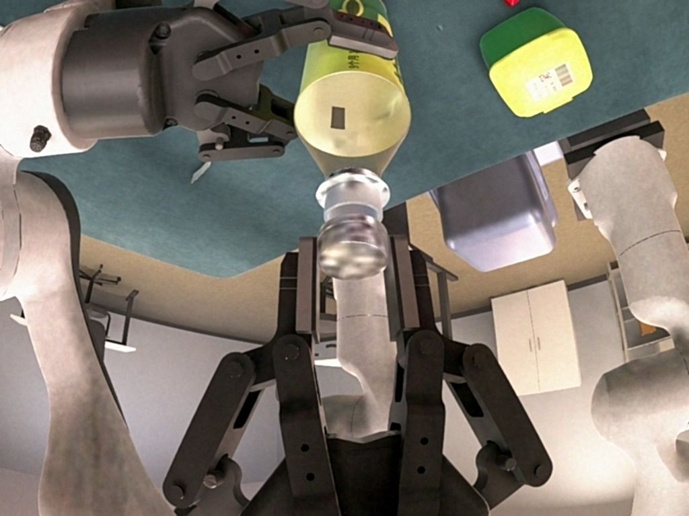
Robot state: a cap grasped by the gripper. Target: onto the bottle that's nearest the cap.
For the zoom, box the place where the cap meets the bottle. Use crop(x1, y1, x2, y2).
crop(290, 160, 410, 280)
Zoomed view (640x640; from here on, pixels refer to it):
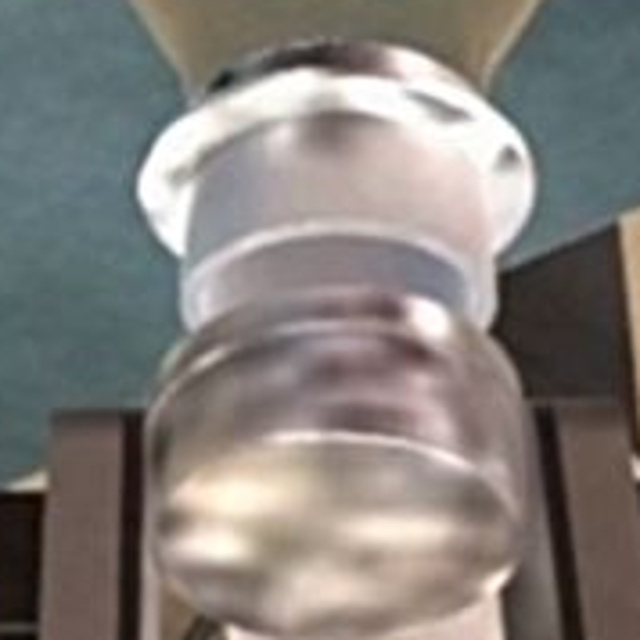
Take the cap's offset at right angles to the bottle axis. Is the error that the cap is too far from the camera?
No
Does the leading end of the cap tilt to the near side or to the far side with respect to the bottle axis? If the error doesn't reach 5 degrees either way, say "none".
Far side
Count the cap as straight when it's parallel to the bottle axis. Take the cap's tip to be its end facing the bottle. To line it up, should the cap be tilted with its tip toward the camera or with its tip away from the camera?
Tilt it 12.3° with its tip toward the camera.
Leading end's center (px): [333, 414]
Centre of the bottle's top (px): [338, 312]
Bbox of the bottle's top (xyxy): [180, 225, 495, 386]
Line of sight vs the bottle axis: 59.4 degrees
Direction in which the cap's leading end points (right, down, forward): [-0.03, -0.81, 0.59]
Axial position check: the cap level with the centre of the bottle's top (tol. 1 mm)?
No
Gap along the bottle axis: 10.3 mm
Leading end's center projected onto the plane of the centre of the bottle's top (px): [331, 296]
